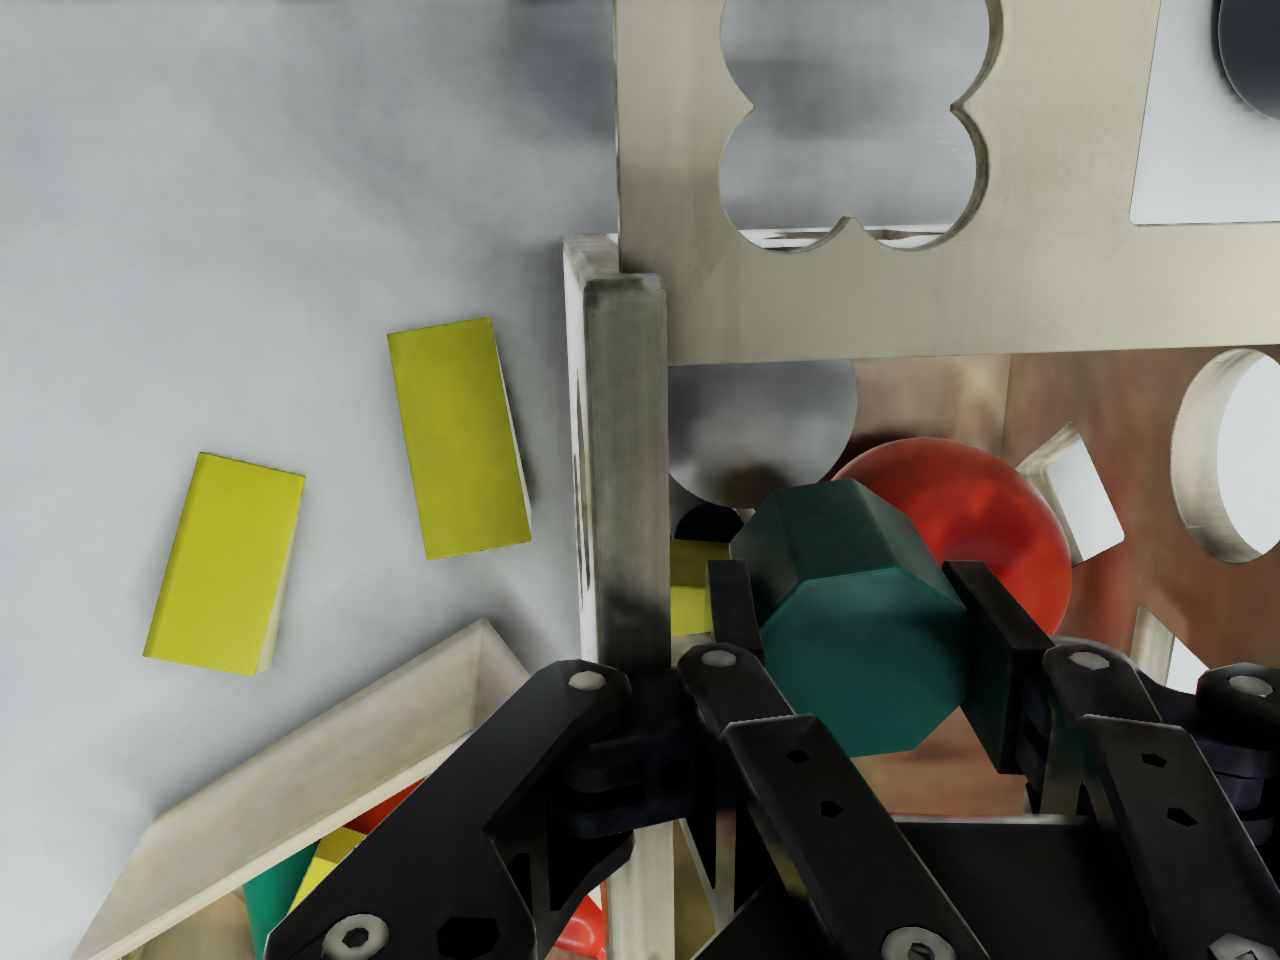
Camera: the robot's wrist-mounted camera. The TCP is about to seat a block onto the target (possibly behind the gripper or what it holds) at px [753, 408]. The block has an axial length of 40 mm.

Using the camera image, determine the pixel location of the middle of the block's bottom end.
(821, 562)
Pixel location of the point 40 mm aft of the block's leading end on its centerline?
(858, 667)
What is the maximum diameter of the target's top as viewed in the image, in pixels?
217 px
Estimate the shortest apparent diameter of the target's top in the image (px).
202 px
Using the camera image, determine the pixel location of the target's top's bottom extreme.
(749, 509)
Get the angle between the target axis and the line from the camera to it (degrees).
19 deg
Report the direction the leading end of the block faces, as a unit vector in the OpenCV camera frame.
[0.03, -0.36, 0.93]
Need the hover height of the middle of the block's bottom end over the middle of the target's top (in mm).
31.5 mm
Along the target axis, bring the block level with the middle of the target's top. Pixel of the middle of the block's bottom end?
(784, 512)
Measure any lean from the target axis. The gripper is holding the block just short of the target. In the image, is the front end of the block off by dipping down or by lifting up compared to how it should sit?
up
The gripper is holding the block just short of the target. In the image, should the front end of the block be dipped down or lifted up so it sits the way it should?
down
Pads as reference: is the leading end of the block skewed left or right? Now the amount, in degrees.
0 deg
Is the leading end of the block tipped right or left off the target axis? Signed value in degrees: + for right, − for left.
+8
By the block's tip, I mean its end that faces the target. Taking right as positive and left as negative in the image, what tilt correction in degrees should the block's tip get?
-8°
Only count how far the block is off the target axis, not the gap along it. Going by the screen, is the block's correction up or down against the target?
The correction is up on the screen.
